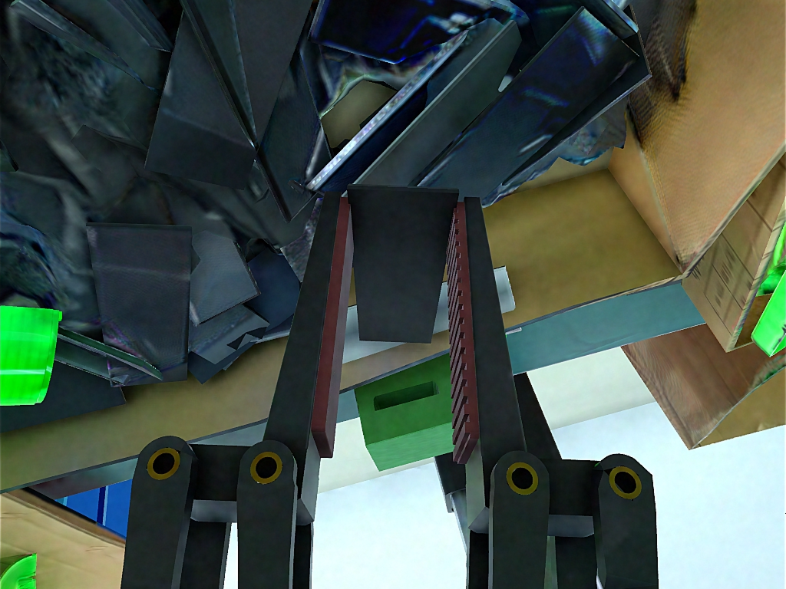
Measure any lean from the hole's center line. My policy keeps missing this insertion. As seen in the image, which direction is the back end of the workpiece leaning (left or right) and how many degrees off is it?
Right, 7 degrees
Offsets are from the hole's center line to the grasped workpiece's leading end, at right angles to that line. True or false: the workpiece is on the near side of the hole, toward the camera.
False
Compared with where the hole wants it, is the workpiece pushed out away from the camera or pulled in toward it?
Pushed out
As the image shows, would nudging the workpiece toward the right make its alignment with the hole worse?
Yes
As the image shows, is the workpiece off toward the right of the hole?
Yes
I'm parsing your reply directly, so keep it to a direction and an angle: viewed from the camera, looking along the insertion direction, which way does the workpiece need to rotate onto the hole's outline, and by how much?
counterclockwise 15°
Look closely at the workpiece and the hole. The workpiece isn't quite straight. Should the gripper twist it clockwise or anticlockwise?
anticlockwise
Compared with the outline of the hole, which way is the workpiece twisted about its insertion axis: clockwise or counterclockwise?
It's twisted clockwise.
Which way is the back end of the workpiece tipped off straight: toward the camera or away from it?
The back end is tipped toward the camera.
